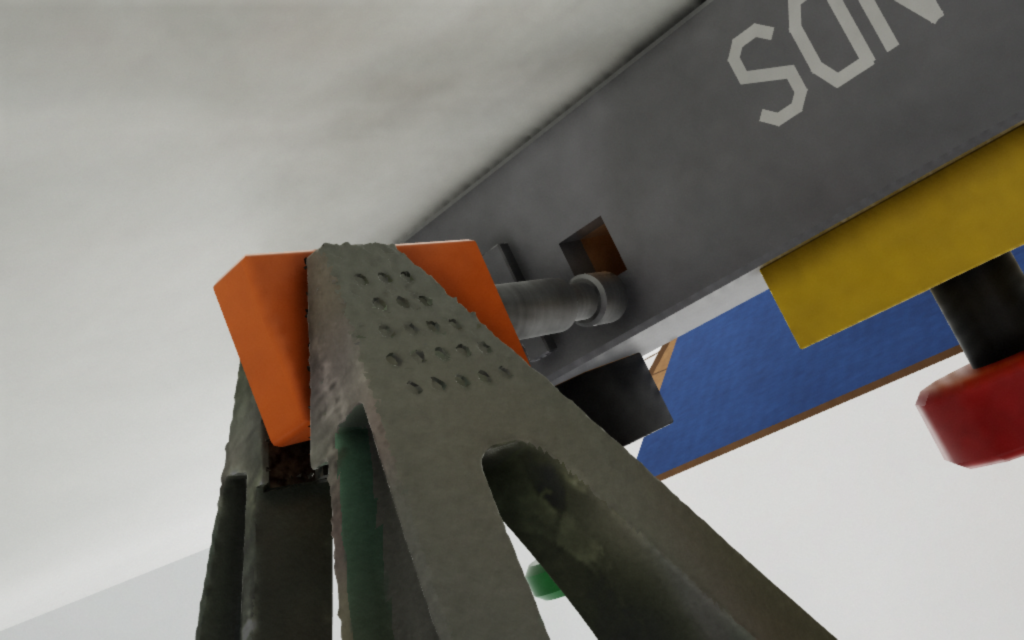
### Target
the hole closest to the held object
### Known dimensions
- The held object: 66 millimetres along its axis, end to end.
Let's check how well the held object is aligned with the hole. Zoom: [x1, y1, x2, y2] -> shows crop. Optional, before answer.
[480, 160, 730, 410]
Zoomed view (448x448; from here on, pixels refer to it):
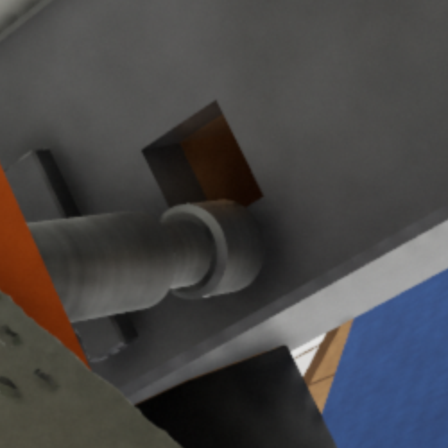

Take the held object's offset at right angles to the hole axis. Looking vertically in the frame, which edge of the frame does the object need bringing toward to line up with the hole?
The top edge

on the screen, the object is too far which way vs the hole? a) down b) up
a

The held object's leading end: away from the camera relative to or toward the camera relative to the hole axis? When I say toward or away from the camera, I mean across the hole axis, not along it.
toward

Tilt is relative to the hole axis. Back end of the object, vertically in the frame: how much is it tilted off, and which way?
3°, up

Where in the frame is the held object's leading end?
[229, 245]

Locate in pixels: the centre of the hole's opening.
[201, 172]

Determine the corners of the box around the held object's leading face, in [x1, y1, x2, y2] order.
[191, 199, 268, 291]

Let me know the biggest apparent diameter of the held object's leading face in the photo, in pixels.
92

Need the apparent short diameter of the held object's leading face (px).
76

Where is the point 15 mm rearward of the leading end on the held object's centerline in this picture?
[124, 261]

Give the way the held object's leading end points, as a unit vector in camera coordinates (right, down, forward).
[0.64, -0.10, 0.77]

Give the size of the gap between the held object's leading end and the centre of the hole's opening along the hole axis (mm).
1

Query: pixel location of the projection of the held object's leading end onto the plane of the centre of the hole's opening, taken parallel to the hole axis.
[235, 243]

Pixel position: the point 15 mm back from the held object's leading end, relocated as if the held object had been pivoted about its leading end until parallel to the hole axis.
[125, 272]
